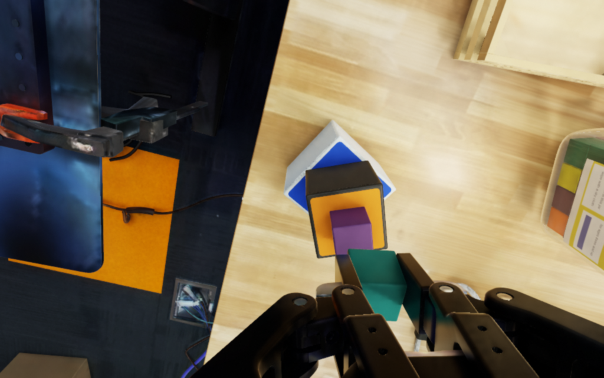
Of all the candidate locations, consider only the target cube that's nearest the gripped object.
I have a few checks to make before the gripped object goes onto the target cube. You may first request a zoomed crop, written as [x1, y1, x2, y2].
[280, 180, 420, 320]
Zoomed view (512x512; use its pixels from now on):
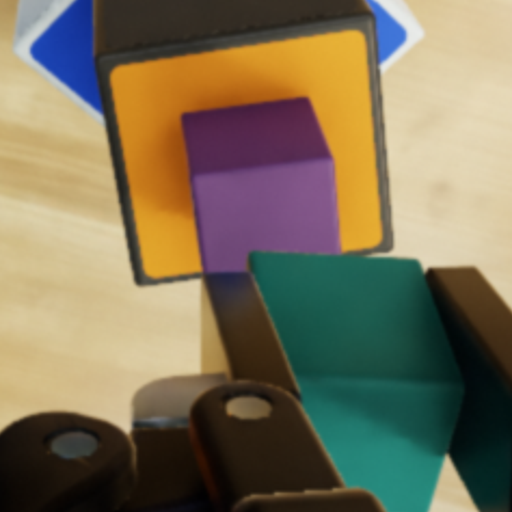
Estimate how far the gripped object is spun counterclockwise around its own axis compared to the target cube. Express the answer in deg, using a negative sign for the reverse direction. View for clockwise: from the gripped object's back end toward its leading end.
-12
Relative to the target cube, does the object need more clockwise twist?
No.
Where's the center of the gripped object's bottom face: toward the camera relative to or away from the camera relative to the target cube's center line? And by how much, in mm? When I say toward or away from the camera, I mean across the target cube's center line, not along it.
toward, 4.9 mm
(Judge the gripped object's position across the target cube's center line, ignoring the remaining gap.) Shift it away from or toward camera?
Away
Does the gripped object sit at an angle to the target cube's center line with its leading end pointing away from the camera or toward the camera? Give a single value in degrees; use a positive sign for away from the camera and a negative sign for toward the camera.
-6
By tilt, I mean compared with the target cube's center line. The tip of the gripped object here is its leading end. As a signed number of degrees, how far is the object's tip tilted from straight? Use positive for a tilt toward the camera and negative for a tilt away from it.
+6°
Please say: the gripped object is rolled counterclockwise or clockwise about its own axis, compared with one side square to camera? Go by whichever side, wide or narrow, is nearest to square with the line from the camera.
clockwise
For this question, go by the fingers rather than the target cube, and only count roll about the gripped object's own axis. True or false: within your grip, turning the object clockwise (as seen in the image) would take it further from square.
True
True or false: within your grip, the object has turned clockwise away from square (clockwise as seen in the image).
True
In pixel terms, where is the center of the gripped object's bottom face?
[320, 316]
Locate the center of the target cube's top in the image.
[268, 228]
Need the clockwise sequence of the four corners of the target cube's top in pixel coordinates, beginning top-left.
[189, 176], [335, 157], [344, 279], [205, 296]
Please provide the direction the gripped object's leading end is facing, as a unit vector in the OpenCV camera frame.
[0.01, -0.49, 0.87]
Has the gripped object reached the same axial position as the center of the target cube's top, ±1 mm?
no
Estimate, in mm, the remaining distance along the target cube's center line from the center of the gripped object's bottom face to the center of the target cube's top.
33.5 mm
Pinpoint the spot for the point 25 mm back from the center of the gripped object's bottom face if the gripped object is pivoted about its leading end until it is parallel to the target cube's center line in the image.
[355, 434]
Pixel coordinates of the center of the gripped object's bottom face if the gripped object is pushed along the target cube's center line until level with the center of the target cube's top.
[285, 200]
